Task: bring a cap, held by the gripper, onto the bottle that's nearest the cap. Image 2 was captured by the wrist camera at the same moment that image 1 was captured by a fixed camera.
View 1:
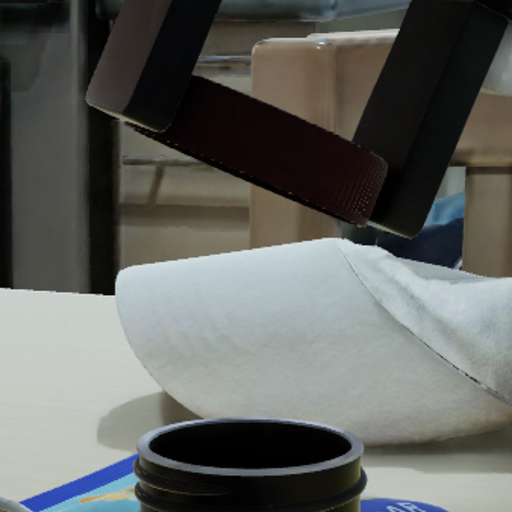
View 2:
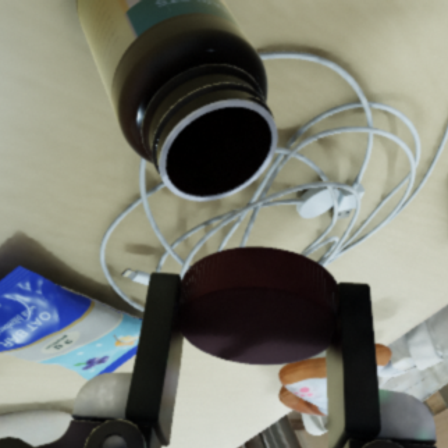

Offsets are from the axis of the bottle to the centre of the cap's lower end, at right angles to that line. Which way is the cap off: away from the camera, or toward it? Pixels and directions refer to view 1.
away
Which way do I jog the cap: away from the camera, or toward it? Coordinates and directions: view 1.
toward
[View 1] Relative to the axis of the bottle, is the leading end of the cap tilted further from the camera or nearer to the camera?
nearer
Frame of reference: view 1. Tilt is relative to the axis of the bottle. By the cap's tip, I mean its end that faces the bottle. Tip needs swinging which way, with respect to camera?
Away from the camera.
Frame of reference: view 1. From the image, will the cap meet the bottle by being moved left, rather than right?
No
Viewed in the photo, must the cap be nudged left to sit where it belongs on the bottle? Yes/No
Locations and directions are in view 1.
No
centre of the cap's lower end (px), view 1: (243, 176)
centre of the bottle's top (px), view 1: (250, 442)
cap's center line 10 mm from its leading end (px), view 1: (269, 117)
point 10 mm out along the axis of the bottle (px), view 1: (250, 379)
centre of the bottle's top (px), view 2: (220, 155)
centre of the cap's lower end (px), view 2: (259, 295)
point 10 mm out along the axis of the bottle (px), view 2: (232, 180)
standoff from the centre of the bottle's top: 39.9 mm
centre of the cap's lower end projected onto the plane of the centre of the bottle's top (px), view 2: (209, 188)
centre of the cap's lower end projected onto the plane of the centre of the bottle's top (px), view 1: (243, 424)
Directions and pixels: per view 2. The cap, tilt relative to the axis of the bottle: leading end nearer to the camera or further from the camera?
further
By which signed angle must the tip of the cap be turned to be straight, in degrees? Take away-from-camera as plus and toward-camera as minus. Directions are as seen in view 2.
-9°
